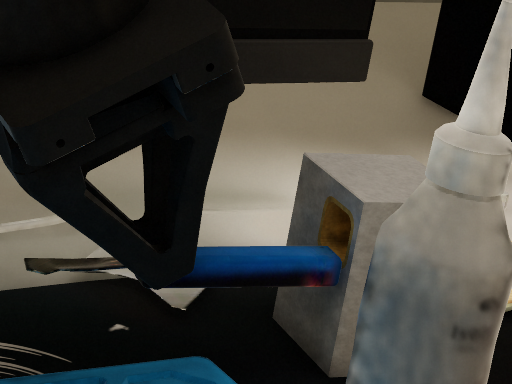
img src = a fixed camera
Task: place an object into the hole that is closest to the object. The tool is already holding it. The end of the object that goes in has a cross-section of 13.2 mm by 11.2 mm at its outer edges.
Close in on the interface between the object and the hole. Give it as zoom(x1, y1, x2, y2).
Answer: zoom(200, 120, 420, 340)
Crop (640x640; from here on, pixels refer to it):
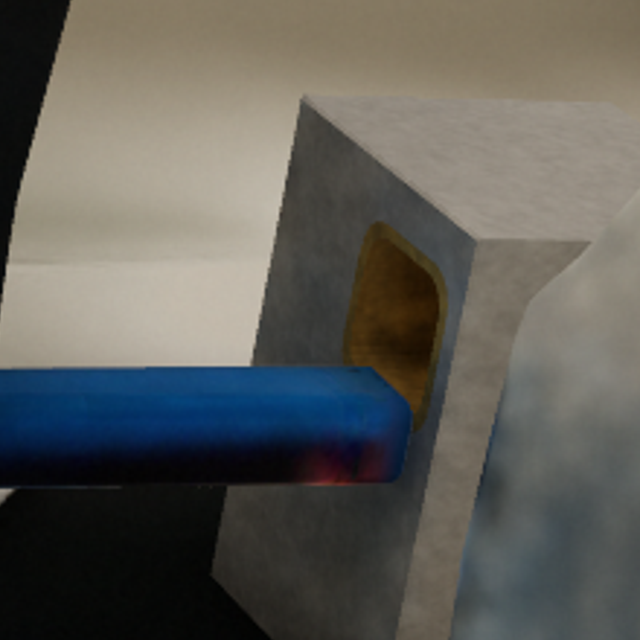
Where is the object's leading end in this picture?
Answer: (392,424)
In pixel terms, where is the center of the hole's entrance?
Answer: (394,323)
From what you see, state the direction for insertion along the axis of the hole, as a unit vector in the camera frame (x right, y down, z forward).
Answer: [0.90, 0.01, 0.43]
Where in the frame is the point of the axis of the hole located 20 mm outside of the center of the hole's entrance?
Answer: (242,323)
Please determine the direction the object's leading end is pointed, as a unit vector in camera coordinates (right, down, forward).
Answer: [0.89, 0.01, 0.45]
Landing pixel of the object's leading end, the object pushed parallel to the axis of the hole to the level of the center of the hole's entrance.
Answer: (397,424)
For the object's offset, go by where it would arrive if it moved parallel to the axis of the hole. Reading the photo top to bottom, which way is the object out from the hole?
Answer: Toward the bottom
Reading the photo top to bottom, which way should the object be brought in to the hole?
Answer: Toward the top
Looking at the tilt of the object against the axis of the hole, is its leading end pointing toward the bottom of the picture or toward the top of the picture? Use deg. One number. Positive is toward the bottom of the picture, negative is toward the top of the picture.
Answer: 0
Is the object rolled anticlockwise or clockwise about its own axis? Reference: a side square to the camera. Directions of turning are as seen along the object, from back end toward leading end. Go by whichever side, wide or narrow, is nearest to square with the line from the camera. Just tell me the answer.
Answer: Clockwise
